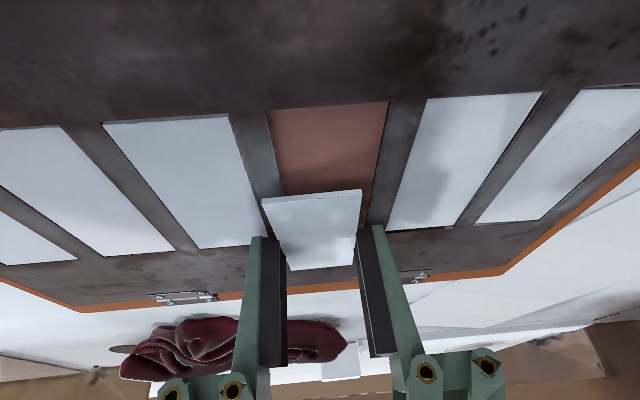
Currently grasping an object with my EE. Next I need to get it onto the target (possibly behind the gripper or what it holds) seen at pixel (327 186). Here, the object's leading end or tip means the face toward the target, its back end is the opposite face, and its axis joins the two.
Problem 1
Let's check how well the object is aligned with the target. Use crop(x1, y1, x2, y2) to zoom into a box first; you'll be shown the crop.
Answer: crop(210, 10, 500, 300)
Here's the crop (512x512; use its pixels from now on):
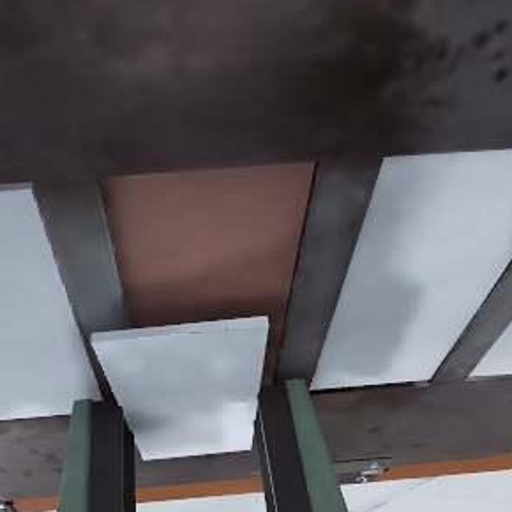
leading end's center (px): (190, 401)
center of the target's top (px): (208, 312)
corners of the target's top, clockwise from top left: (96, 168), (317, 153), (270, 392), (145, 403)
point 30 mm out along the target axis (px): (224, 436)
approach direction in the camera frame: [-0.08, -0.80, 0.60]
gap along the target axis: 0.0058 m
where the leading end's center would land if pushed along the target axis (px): (188, 382)
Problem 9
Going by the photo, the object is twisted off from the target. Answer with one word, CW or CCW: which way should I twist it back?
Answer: CW
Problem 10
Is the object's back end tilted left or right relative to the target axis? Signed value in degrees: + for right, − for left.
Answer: 0
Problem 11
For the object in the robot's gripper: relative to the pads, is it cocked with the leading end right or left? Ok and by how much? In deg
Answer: Can't tell exactly from this view: probably between 38° left and 10° right. I'd look again from closer, or from another side.
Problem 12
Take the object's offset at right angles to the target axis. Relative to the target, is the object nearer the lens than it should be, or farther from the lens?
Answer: Farther
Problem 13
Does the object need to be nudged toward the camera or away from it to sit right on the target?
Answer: Toward it
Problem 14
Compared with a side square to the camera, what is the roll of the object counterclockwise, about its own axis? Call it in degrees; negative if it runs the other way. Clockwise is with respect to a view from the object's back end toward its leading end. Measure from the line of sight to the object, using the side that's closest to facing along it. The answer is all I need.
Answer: 1
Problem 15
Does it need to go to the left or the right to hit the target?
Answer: right
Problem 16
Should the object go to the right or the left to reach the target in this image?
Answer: The right
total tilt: 5°
